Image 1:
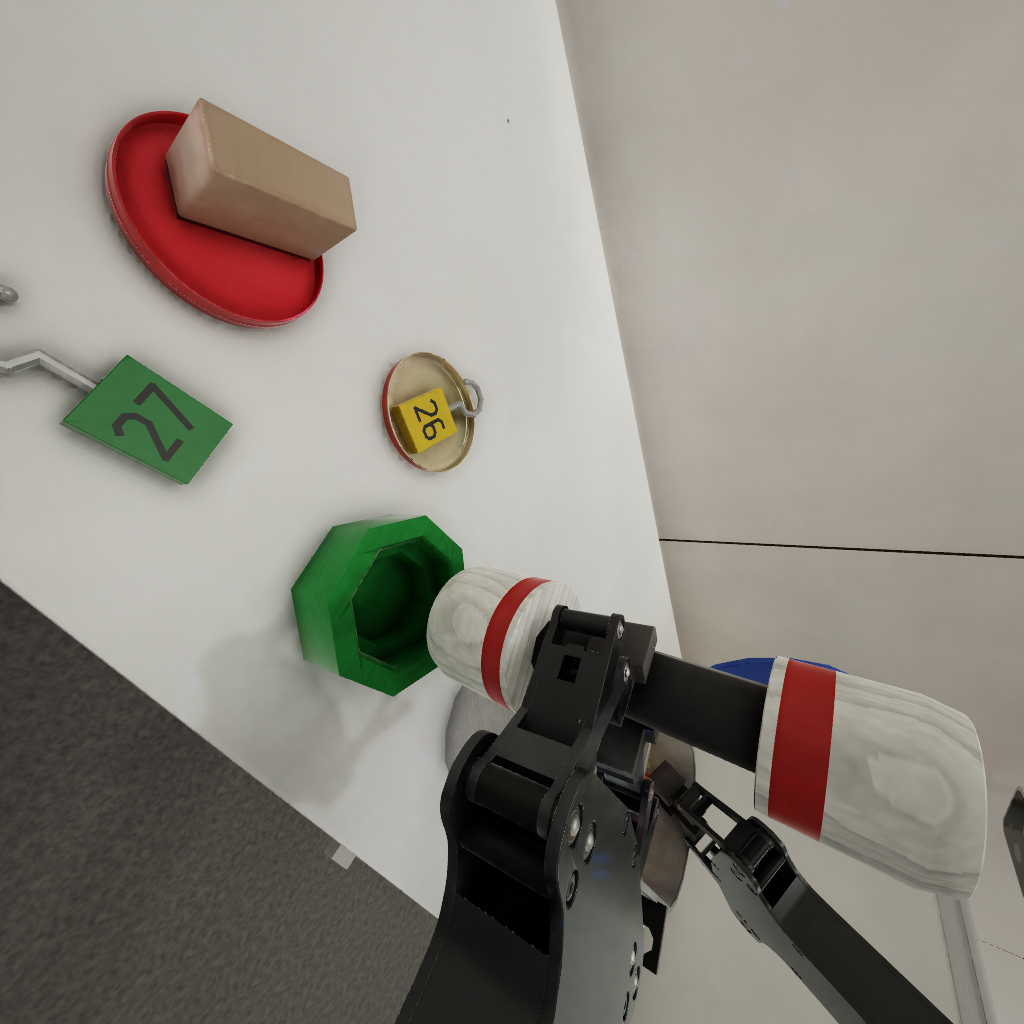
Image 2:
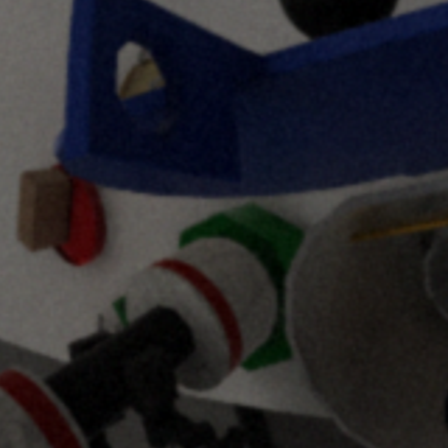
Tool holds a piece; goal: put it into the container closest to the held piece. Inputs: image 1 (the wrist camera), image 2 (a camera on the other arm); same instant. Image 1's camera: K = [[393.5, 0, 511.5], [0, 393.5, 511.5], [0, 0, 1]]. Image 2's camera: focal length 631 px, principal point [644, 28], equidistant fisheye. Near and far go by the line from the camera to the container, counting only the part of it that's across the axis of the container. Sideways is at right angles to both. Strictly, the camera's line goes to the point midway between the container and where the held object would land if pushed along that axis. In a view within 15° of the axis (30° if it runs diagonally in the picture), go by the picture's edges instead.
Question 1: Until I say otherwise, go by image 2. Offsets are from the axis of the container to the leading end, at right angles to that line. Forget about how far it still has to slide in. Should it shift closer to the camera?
No
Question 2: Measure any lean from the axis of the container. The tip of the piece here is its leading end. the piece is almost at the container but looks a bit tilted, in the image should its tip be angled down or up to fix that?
its tip should be angled down.
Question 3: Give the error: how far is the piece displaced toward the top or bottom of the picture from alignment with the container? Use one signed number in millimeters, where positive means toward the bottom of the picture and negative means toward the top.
-2 mm
